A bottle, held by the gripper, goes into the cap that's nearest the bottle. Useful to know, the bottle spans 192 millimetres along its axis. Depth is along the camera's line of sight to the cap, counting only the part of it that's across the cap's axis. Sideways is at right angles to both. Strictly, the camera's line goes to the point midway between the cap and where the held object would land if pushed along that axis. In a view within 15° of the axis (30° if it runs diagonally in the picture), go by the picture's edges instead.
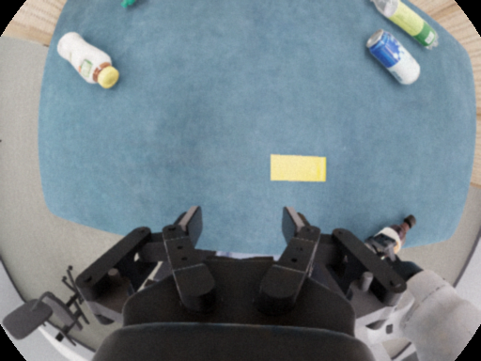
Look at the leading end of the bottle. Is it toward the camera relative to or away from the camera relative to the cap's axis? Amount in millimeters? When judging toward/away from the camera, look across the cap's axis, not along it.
Hard to tell from this view: probably between 21.0 mm toward and 2.0 mm toward. I'd look again from closer, or from another side.
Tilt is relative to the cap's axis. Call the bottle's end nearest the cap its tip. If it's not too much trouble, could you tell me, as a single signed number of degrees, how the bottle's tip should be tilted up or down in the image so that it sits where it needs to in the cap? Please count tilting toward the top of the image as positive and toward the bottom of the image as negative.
-5°
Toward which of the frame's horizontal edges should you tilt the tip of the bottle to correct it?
Toward the bottom edge
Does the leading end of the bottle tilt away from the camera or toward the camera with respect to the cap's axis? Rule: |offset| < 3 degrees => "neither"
away
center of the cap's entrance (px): (407,223)
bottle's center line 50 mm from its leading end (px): (393,238)
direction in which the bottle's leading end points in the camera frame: [0.91, -0.41, 0.06]
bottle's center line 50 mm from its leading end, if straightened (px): (390,237)
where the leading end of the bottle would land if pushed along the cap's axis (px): (408,224)
